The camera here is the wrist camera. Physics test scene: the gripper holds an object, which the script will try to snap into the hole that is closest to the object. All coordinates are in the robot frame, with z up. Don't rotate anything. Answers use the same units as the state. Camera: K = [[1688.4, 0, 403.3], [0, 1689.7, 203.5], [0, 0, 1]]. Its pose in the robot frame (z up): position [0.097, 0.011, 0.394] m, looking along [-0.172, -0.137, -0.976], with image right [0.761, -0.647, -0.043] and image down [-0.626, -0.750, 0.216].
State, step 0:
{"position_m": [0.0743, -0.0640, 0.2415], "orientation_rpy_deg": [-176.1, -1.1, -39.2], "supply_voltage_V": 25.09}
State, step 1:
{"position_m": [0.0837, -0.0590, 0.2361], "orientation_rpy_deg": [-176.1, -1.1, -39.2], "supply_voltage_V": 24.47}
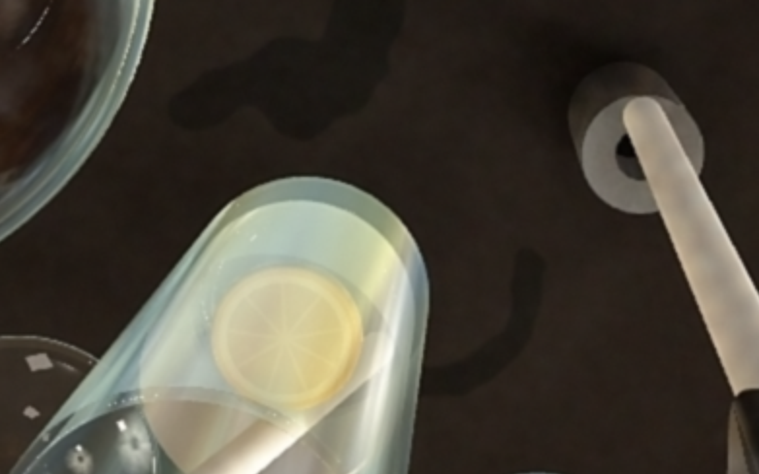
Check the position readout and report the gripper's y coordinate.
-0.0590
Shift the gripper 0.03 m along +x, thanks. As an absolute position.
[0.1137, -0.0590, 0.2361]
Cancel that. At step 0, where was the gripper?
[0.0743, -0.0640, 0.2415]
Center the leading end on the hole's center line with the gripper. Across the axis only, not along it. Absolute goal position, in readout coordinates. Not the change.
[0.0784, -0.0665, 0.2361]
